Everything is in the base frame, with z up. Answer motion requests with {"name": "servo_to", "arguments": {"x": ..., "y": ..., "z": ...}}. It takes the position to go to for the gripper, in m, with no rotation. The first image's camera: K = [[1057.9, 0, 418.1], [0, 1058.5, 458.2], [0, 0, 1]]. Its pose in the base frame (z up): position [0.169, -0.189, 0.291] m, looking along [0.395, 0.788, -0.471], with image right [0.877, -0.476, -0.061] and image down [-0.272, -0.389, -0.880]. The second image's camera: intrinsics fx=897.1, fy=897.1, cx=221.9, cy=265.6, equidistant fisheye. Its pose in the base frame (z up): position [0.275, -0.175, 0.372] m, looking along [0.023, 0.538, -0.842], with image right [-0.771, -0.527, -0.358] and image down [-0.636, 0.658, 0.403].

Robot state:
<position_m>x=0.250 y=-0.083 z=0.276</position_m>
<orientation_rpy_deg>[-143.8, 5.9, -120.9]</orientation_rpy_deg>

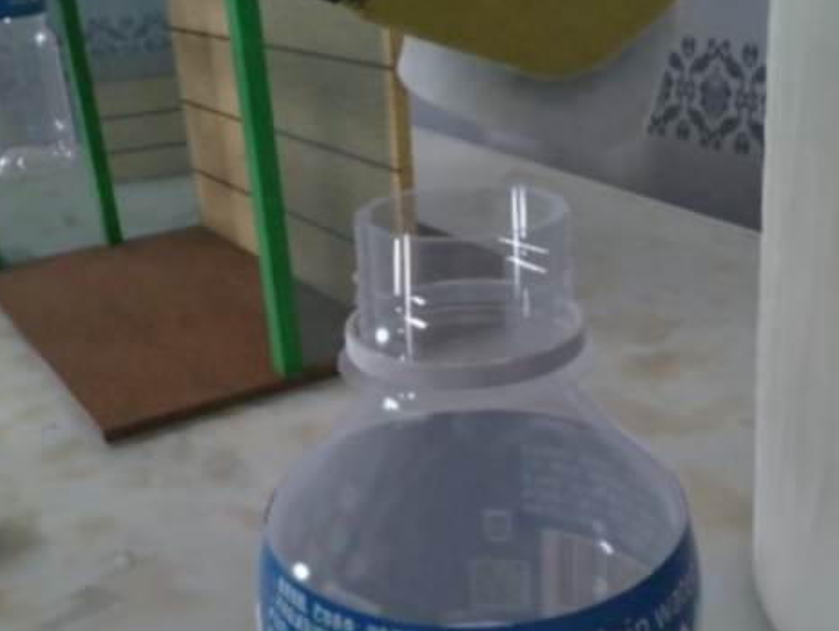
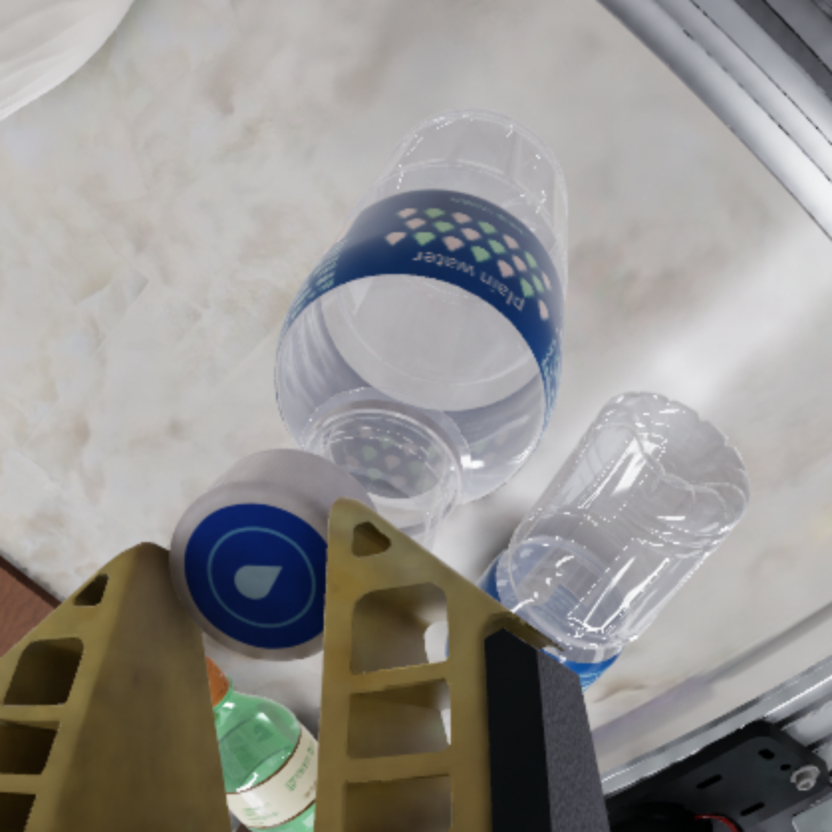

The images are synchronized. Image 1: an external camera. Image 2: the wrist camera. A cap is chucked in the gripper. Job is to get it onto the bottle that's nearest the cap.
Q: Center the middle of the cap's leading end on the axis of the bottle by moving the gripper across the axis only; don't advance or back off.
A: {"name": "servo_to", "arguments": {"x": 0.240, "y": -0.084, "z": 0.276}}

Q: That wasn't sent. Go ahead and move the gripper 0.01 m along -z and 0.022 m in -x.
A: {"name": "servo_to", "arguments": {"x": 0.228, "y": -0.083, "z": 0.266}}

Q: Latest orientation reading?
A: [-143.8, 5.9, -120.9]
